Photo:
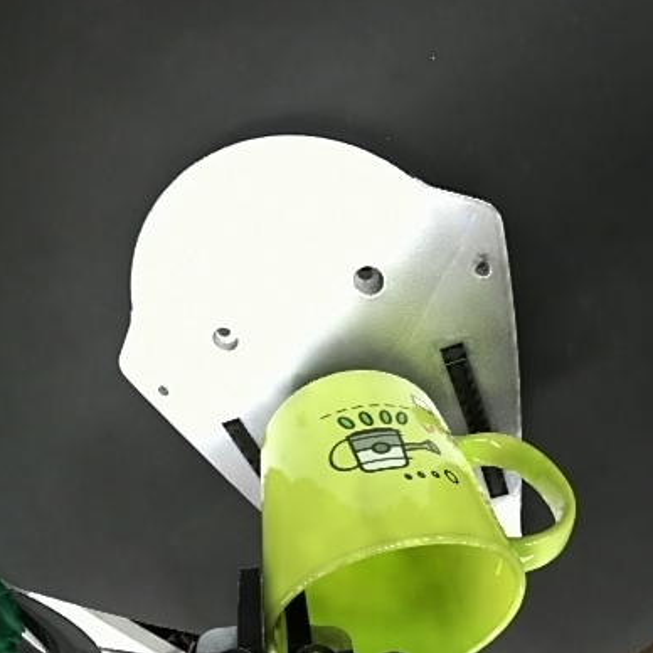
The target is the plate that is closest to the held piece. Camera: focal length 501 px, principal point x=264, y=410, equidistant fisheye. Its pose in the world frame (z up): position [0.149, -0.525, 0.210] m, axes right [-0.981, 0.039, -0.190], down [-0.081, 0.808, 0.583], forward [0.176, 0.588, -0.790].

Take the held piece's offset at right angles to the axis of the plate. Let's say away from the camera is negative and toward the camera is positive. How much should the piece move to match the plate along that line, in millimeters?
-1.5 mm
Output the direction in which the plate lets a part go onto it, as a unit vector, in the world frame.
[0.00, 0.00, -1.00]
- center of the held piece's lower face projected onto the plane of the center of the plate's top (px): x=354, y=428
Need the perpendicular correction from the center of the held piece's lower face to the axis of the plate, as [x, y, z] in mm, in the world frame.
[-1.1, 1.5, 0.0]
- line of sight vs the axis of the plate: 38°
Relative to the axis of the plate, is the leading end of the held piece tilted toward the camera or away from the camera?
away
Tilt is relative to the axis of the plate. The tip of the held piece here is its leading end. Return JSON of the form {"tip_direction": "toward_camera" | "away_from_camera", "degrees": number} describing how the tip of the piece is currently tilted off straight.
{"tip_direction": "away_from_camera", "degrees": 4}
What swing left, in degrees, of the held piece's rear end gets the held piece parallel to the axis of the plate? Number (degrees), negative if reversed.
13
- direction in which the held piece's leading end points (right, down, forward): [-0.03, -0.53, 0.85]
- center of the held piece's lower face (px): x=352, y=449
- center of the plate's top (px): x=356, y=430
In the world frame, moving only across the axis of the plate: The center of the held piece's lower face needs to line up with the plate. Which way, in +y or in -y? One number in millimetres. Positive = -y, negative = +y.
-1.5
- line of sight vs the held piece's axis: 38°
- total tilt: 13°
